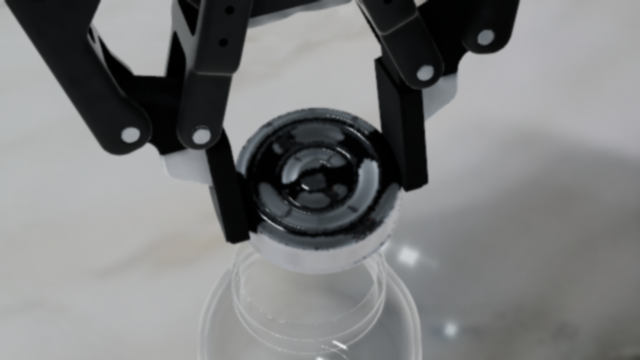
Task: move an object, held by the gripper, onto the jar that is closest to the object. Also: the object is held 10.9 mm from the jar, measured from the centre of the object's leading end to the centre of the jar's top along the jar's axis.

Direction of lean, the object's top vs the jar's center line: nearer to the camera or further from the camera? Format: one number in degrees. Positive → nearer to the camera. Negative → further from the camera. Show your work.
If it were straight, the object would be seen about 39° from end-on
It's seen about 30° from end-on
Its top leans 39 - 30 = 9° nearer to the camera, so its leading end points further from the camera
So: 9

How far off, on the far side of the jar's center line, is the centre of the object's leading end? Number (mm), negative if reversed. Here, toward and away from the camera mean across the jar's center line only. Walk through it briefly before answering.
Leading end at (317, 198), jar at (308, 263)
Gap along the axis ≈ 10.9 mm
Pushed straight on, it lands at (317, 220)
Its miss has a component of 43.1 px further from the camera
Scale that way ≈ 2.54 px/mm
Offset = 43.1 / 2.54 = 17.0 mm
So: 17.0

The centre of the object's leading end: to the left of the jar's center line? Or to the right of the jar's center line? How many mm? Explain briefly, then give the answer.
Leading end at (317, 198), jar at (308, 263)
Gap along the axis ≈ 10.9 mm
Pushed straight on, it lands at (317, 220)
Its miss has a component of 9.8 px to the right
Scale that way ≈ 3.18 px/mm
Offset = 9.8 / 3.18 = 3.1 mm
So: 3.1 mm right

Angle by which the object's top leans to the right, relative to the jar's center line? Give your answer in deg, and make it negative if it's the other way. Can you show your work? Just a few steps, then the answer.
Leading end at (317, 198)
10 mm back along its center line: (316, 181)
If it were straight, that would be at (317, 177)
The difference has a component of 0.6 px to the left
At about 3.28 px/mm, that's 0.6 / 3.28 = 0.2 mm
Its top leans asin(0.2 / 10) = 1° that way, so its leading end points to the right
So: -1

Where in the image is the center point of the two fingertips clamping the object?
(321, 204)

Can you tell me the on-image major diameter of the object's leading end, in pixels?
169

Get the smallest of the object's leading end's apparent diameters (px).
146

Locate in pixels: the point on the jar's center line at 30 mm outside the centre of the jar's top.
(307, 202)

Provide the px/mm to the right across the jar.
3.2

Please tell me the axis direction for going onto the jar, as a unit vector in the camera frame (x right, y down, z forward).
[0.00, 0.65, 0.76]

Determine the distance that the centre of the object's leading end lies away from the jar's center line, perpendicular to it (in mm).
17.2
